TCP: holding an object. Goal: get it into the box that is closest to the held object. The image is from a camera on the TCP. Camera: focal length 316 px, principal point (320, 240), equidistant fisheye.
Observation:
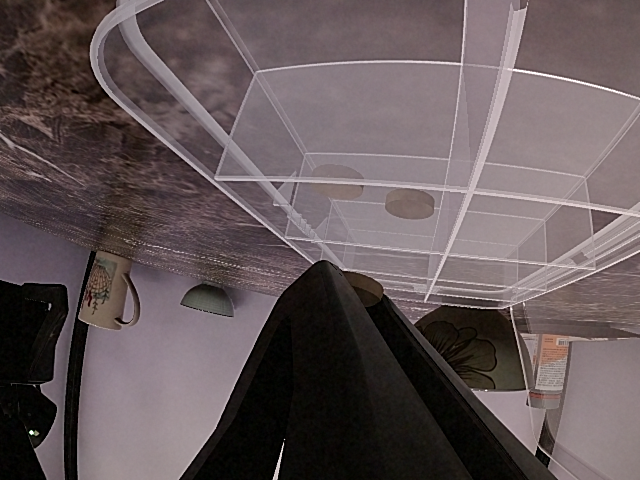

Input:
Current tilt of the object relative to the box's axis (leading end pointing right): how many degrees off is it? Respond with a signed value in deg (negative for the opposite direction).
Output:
5.0

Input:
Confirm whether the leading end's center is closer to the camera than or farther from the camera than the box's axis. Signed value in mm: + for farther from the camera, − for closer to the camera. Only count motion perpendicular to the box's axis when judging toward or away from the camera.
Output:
-3

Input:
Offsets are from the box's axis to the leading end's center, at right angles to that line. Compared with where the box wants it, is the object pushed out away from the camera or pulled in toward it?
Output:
Pulled in

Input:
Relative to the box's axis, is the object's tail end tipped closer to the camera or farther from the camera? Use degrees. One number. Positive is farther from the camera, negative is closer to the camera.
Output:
-13.0
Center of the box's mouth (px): (369, 261)
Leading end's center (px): (357, 277)
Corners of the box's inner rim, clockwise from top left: (286, 238), (443, 254), (433, 279), (319, 265)
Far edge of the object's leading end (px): (355, 287)
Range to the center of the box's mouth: 7.0 cm
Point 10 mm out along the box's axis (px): (362, 306)
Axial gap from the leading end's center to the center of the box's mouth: 4 mm
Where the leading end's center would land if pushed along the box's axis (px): (360, 257)
